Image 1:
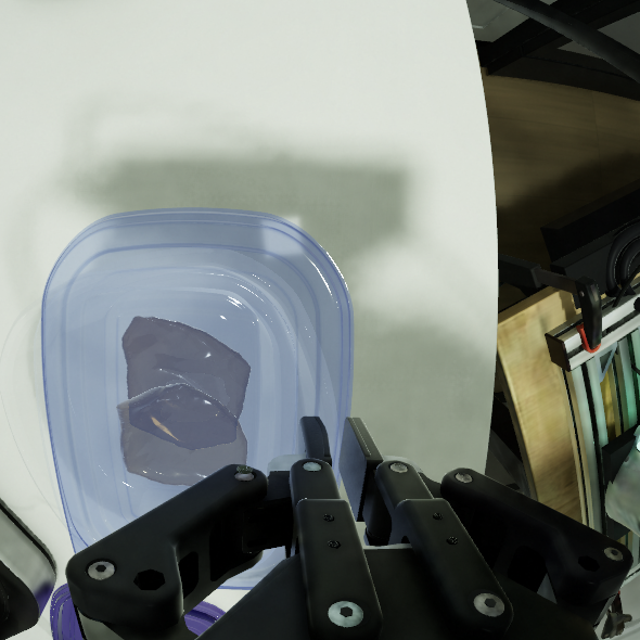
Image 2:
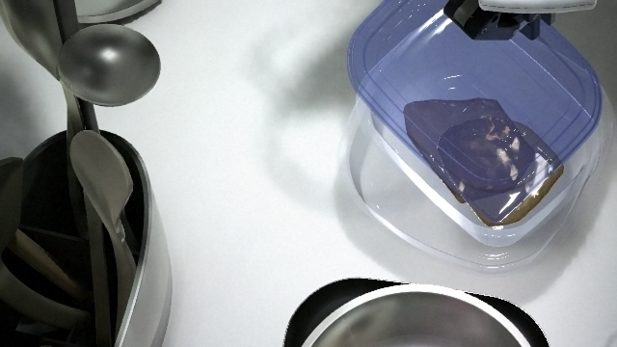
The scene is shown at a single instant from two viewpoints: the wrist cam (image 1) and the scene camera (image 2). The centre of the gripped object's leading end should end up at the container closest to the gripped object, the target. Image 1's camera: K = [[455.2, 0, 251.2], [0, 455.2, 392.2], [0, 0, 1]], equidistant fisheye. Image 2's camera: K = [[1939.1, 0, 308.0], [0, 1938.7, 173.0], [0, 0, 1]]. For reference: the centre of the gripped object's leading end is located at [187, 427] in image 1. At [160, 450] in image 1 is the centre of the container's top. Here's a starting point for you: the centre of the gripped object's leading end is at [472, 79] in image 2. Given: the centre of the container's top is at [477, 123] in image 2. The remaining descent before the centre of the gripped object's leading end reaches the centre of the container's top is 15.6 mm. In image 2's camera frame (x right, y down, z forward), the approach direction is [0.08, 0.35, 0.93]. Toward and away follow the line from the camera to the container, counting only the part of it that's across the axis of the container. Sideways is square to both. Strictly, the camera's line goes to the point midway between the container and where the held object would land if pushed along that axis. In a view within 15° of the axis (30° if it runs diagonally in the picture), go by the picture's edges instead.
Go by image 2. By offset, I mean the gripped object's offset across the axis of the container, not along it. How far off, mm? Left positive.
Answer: 3 mm

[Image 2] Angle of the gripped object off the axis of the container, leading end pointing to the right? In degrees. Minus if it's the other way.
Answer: 4

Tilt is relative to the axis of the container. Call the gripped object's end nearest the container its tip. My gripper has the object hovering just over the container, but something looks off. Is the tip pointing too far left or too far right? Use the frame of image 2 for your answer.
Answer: Too far right.

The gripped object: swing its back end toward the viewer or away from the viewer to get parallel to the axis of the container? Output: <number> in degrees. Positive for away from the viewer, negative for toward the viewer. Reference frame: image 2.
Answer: 2

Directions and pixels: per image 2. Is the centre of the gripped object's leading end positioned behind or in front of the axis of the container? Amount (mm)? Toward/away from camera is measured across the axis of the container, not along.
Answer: behind, 24 mm
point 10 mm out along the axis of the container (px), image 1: [155, 462]
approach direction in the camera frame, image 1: [0.01, -0.36, 0.93]
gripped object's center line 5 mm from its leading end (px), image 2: [472, 76]
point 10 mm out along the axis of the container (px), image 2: [477, 117]
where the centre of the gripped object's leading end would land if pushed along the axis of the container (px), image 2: [472, 88]
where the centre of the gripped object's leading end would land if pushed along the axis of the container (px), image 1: [192, 411]
